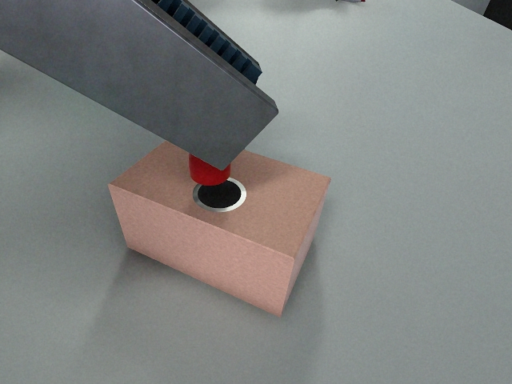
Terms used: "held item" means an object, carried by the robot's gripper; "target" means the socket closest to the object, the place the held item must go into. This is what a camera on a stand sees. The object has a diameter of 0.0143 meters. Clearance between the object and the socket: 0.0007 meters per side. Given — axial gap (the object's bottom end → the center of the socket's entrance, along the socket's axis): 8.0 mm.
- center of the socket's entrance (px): [219, 193]
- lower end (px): [210, 172]
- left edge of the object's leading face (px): [189, 173]
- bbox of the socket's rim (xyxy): [197, 179, 241, 208]
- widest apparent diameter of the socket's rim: 44 px
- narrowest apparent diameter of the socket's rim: 29 px
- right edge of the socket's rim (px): [241, 192]
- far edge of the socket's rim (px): [219, 179]
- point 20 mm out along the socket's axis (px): [219, 146]
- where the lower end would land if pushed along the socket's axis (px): [211, 189]
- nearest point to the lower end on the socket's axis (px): [219, 175]
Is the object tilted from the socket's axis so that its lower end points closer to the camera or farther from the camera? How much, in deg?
farther, 1.0°
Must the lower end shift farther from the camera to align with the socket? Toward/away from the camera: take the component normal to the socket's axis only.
no
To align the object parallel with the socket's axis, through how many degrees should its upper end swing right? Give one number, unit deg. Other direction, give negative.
1.1
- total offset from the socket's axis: 4 mm
